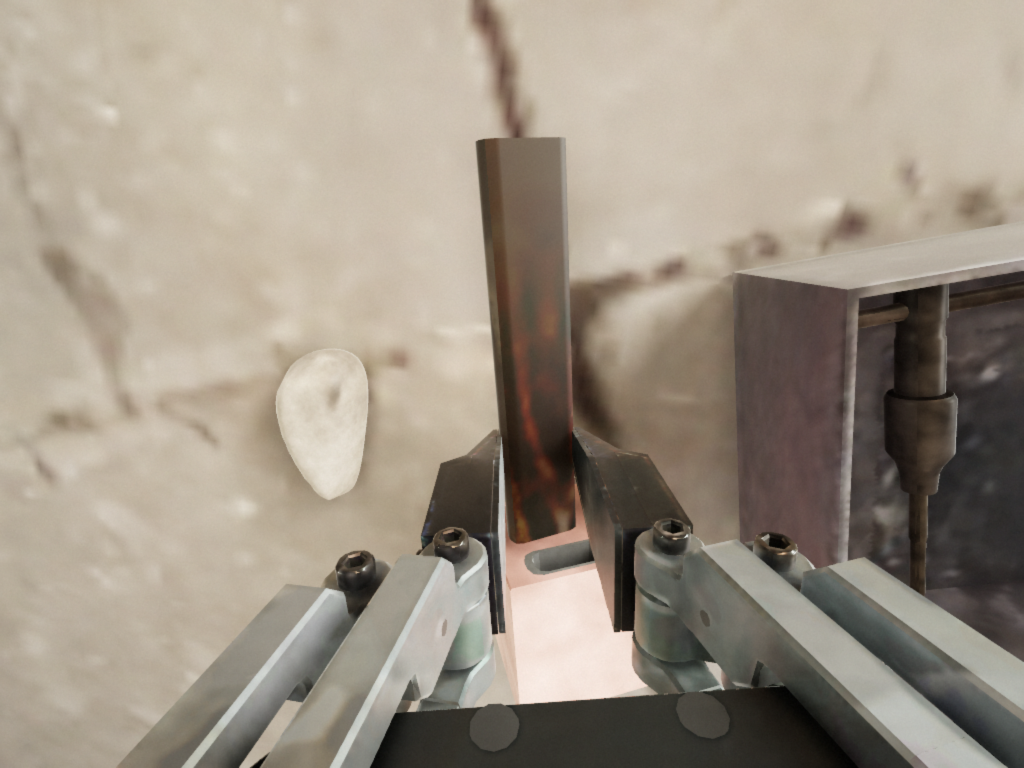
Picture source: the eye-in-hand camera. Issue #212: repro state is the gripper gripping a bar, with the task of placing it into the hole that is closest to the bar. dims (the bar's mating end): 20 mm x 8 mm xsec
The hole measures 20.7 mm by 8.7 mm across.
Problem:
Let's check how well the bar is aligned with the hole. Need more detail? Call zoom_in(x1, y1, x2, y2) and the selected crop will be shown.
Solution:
zoom_in(400, 200, 830, 630)
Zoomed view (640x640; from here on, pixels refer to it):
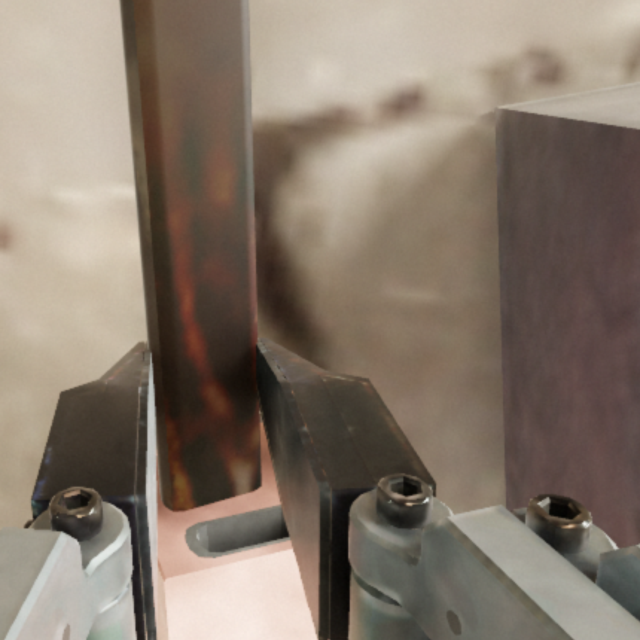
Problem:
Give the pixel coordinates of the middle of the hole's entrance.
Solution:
[252, 529]
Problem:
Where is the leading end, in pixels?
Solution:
[211, 489]
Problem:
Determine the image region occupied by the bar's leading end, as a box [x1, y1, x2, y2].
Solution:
[161, 468, 261, 512]
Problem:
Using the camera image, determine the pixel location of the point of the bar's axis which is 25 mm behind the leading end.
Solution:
[205, 373]
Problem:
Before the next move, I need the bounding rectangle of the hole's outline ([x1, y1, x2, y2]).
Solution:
[196, 507, 307, 552]
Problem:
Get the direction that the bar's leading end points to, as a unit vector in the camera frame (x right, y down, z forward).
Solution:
[0.06, 0.94, 0.34]
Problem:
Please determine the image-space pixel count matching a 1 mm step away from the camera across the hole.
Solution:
3.4
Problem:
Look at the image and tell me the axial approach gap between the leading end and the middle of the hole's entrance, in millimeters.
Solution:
4.5
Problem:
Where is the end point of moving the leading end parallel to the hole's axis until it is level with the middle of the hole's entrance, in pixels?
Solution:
[212, 509]
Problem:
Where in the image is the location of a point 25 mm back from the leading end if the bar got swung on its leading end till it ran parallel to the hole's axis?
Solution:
[204, 369]
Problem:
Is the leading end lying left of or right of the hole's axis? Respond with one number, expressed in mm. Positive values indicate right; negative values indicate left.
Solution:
-7.3
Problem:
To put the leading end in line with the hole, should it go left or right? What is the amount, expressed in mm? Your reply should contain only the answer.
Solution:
7.3 mm right
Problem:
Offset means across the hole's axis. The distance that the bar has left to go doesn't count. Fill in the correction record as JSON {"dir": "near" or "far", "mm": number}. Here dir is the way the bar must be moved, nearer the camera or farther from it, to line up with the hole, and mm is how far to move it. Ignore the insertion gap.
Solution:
{"dir": "near", "mm": 6.3}
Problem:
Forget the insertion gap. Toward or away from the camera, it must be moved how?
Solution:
Toward the camera
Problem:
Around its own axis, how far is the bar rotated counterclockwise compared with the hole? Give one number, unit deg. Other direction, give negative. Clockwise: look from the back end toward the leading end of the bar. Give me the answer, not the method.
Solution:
5
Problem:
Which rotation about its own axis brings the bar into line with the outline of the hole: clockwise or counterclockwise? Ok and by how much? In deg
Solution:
5° clockwise
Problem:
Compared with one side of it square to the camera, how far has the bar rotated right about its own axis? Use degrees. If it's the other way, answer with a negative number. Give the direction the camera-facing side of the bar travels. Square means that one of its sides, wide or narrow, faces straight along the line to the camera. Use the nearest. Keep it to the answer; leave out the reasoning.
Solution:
21
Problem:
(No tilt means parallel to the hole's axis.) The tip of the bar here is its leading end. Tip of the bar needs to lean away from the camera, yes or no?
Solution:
No
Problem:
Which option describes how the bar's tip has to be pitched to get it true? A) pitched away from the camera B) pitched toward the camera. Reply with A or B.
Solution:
B
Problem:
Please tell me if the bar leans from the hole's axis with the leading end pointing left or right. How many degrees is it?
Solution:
0°
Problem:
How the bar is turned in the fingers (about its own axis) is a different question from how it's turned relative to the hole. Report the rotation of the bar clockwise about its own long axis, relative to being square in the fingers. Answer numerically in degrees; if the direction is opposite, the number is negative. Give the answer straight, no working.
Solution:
-19
